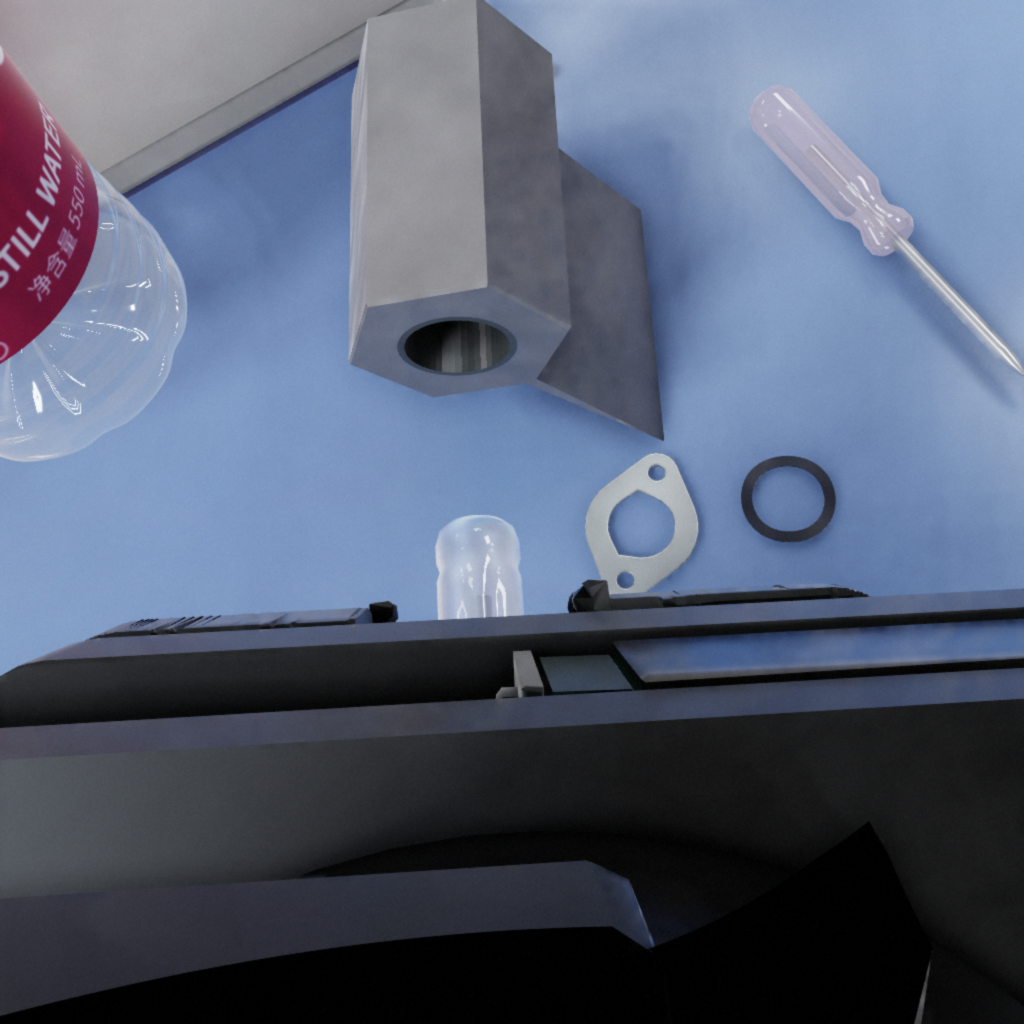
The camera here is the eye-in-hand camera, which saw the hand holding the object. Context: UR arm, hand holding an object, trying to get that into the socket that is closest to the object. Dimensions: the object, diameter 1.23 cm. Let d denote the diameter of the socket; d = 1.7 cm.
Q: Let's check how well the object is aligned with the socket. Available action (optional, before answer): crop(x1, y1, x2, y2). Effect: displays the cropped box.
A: crop(250, 240, 680, 670)
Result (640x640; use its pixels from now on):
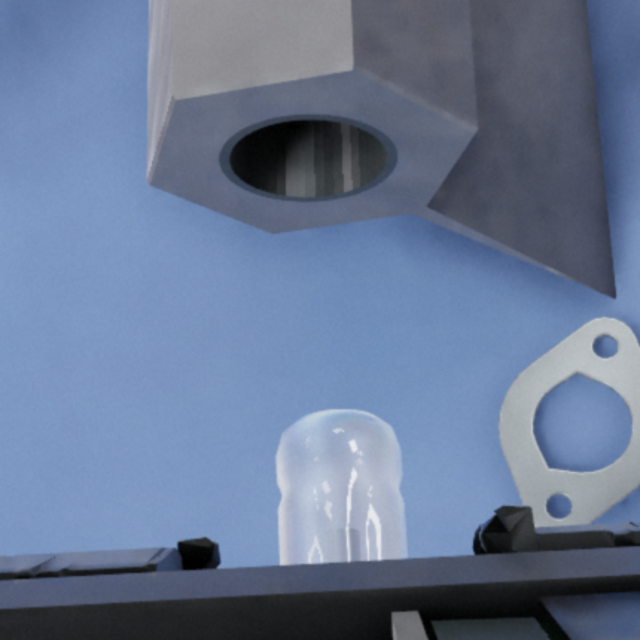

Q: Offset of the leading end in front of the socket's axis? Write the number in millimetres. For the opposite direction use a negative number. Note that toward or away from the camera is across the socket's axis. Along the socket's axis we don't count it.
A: 3

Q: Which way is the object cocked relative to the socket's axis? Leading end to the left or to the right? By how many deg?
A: 1.0° left

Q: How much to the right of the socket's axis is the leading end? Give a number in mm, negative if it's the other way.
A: 2

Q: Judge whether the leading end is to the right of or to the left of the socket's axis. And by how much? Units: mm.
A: 2 mm right

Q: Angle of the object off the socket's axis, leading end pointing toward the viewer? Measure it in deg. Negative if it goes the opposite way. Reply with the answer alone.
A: -0.4

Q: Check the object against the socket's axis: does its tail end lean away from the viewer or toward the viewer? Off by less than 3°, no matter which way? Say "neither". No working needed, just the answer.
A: neither

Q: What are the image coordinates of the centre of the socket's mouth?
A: x=308, y=160

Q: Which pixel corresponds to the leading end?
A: x=336, y=416

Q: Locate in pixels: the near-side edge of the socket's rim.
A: x=306, y=119

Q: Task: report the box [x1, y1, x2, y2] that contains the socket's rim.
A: [229, 120, 387, 197]

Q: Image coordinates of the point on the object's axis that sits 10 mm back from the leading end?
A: x=341, y=512

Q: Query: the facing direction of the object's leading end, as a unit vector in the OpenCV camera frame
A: [-0.06, -0.94, 0.34]

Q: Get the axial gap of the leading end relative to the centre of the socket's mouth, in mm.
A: 31

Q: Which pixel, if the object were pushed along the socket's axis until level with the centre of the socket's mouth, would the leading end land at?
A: x=327, y=145

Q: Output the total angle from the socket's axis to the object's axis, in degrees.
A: 1.1
